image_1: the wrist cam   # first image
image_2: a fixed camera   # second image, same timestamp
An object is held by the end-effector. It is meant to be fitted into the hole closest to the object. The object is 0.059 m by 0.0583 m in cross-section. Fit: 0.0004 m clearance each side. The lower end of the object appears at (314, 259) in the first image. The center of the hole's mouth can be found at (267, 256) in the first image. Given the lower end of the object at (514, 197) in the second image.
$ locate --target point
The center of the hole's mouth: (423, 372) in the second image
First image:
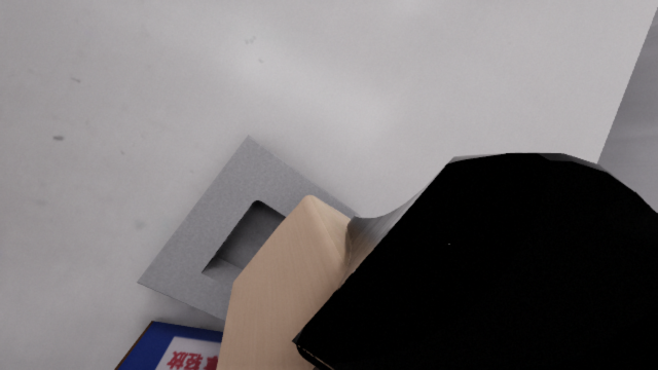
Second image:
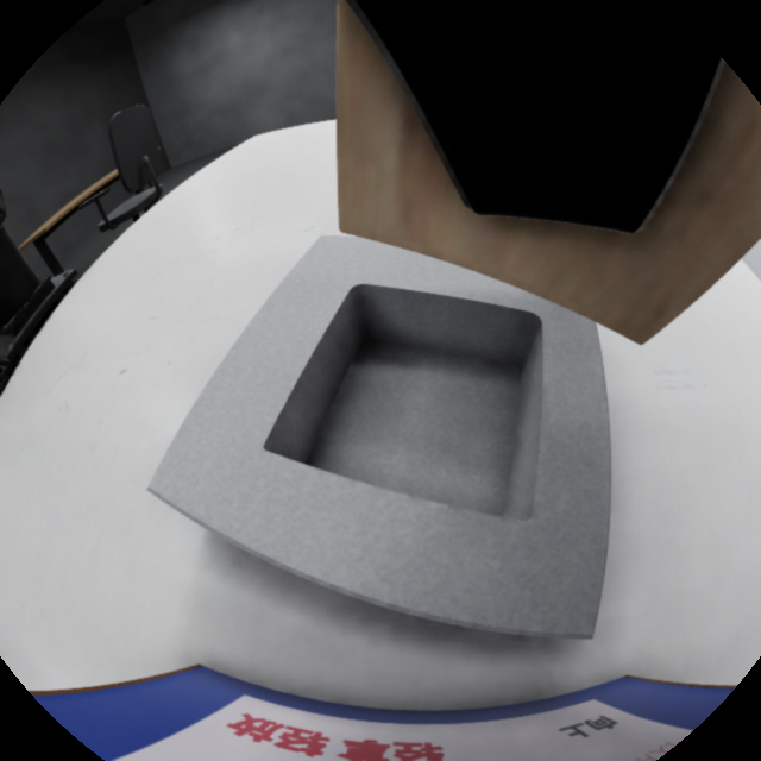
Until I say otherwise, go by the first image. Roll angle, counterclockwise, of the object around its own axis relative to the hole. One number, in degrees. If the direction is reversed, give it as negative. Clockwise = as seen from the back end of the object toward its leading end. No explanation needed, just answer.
-0.5

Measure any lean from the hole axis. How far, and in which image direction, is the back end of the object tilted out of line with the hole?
4.1° to the right

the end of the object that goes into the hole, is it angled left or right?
left

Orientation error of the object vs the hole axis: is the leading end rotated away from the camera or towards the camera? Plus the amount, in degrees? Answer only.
towards, 14.7°

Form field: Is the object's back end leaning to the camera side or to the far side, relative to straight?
The back end leans 14.7° to the far side.

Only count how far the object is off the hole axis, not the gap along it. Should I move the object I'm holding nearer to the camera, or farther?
I should move it farther.

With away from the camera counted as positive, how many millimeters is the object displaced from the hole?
-11.7 mm

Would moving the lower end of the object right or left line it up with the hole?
left

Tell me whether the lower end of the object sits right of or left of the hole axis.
right

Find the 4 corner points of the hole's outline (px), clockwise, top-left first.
(256, 197), (325, 242), (277, 310), (200, 273)

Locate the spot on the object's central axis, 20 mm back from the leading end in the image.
(325, 289)

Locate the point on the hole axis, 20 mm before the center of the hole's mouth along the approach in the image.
(264, 272)

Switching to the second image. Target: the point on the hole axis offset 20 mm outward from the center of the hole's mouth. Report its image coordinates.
(424, 309)

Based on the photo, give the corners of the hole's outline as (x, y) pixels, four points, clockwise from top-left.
(354, 282), (541, 314), (530, 521), (261, 448)

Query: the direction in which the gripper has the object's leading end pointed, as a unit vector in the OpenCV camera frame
[-0.07, 0.40, 0.91]

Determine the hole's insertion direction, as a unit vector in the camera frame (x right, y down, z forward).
[0.09, 0.59, 0.81]

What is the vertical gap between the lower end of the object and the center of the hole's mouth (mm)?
35.2 mm

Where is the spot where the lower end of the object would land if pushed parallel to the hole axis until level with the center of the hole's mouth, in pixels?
(494, 311)

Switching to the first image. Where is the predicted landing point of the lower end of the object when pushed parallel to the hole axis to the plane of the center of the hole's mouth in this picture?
(307, 236)

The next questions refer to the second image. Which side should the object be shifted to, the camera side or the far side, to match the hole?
The camera side, 25.8 mm.

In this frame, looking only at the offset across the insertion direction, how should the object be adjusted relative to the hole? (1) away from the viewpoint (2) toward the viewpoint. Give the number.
2

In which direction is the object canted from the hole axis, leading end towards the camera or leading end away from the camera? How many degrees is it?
away, 9.7°

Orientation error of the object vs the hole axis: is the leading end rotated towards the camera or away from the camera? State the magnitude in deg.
away, 9.7°

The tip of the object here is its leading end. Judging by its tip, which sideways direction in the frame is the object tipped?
Left

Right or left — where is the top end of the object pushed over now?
It is pushed over to the right.
